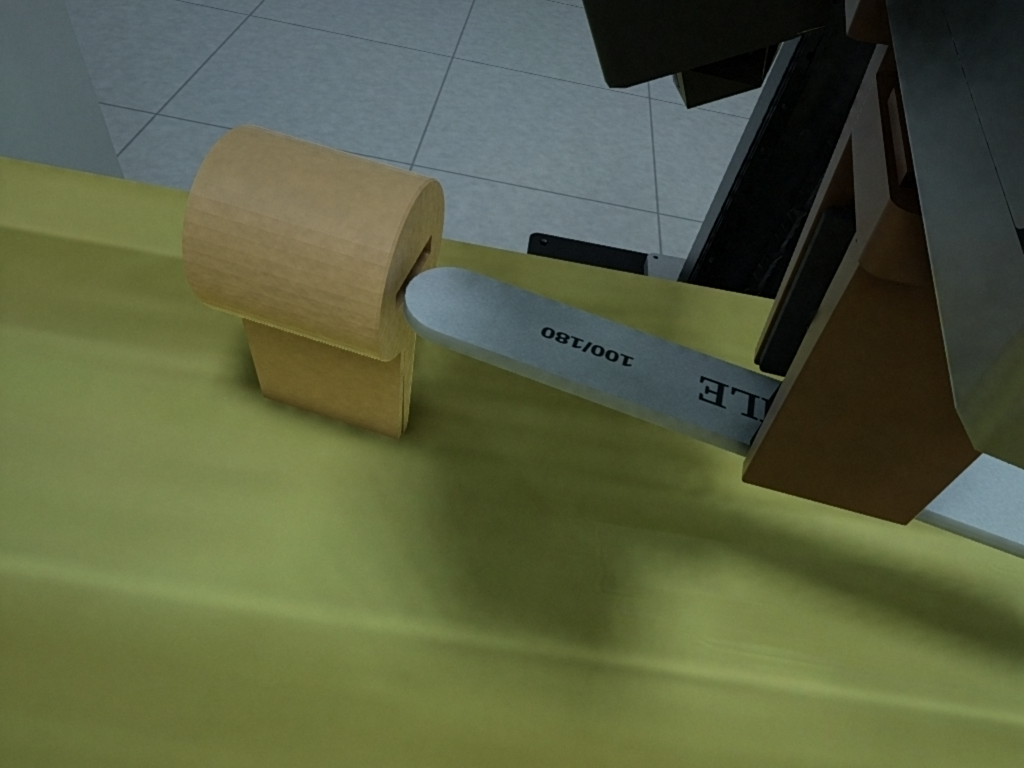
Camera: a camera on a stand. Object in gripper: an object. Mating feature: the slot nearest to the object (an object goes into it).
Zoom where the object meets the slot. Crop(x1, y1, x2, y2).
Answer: crop(300, 140, 750, 590)
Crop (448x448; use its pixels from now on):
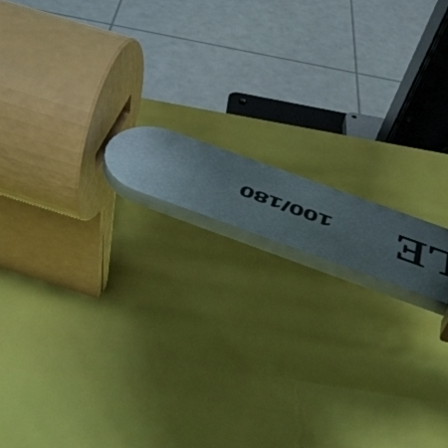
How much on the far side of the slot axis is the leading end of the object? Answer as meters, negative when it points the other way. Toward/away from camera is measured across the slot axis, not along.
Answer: -0.0111
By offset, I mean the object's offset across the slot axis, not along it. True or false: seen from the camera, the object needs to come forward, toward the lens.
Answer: False
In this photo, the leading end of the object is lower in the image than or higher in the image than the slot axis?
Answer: Lower
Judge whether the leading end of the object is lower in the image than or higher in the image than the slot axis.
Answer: Lower
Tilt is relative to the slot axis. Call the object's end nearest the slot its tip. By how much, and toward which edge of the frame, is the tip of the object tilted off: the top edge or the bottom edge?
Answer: 3° toward the top edge
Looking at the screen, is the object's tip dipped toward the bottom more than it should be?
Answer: No
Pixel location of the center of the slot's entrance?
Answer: [113, 132]
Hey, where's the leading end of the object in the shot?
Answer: [107, 148]
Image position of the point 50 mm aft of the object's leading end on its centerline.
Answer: [351, 236]
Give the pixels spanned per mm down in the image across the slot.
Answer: 4.8
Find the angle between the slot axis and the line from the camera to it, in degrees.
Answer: 76 degrees
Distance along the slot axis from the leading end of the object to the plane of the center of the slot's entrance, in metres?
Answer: 0.0024 m
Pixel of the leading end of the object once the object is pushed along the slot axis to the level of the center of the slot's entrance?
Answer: [95, 145]
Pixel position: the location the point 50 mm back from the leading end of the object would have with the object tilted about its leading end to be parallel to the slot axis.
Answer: [354, 223]
